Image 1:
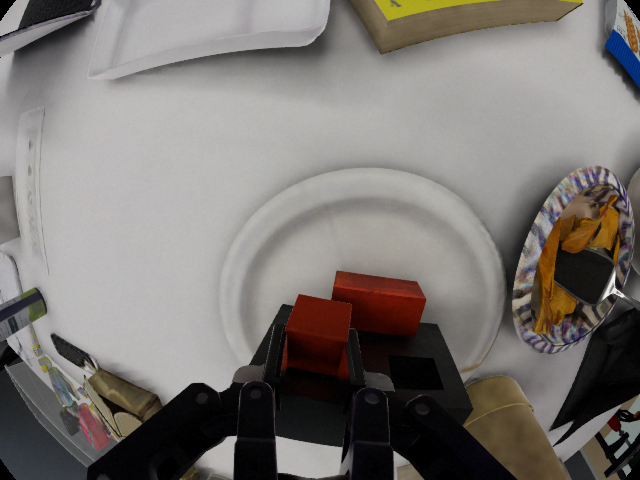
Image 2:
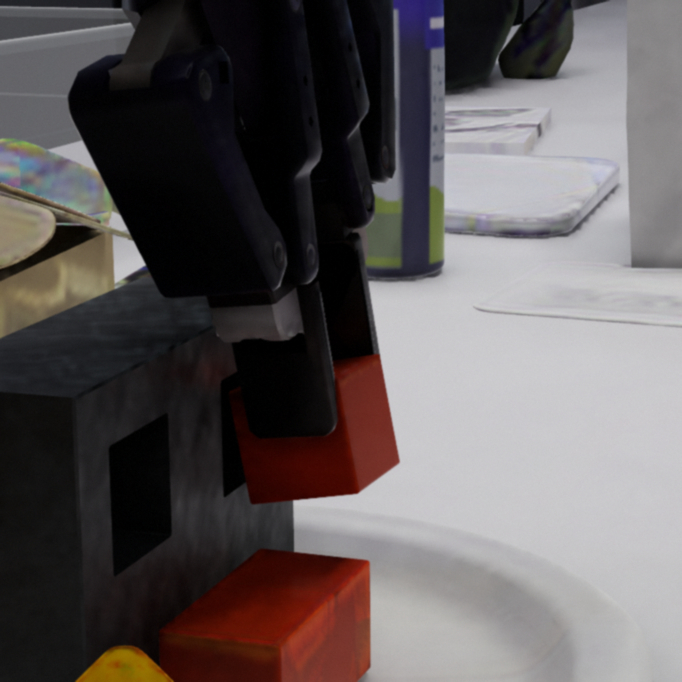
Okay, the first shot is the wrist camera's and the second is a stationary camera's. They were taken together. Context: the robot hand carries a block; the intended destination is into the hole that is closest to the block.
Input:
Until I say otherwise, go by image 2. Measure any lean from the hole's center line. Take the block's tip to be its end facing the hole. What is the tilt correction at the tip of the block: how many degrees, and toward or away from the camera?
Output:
4.8° toward the camera
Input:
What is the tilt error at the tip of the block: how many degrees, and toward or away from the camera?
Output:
4.8° away from the camera
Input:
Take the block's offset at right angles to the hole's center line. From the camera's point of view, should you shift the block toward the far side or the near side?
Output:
The far side
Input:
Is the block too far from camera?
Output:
No
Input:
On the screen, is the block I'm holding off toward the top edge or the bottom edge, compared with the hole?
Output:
bottom
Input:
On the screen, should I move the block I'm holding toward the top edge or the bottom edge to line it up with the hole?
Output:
top
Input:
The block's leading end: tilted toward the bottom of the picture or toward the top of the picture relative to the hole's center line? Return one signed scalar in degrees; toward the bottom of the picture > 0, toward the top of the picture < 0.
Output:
+10.2
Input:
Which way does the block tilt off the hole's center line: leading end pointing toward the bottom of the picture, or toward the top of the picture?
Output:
Down
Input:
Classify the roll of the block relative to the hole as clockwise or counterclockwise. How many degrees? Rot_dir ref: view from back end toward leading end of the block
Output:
1.0 deg clockwise
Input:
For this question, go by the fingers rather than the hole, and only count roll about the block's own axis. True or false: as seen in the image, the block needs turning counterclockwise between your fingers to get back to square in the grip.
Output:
True
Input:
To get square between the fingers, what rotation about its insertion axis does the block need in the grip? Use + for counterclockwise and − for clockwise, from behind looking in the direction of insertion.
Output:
9.5°
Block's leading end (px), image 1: [315, 352]
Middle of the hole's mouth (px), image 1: [311, 360]
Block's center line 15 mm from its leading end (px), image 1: [318, 334]
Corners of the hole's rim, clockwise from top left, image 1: [290, 340], [339, 349], [335, 382], [278, 372]
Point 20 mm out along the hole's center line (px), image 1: [314, 332]
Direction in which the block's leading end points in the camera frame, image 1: [-0.11, 0.89, 0.45]
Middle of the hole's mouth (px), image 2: [245, 424]
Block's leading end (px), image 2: [262, 434]
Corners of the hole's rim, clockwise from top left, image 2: [220, 381], [267, 353], [269, 464], [223, 498]
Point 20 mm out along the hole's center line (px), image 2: [322, 430]
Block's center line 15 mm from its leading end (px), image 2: [318, 428]
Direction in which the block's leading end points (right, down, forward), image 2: [-0.91, 0.12, 0.40]
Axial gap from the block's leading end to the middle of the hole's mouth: 5 mm
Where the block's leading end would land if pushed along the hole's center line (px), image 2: [243, 432]
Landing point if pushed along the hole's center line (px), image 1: [314, 359]
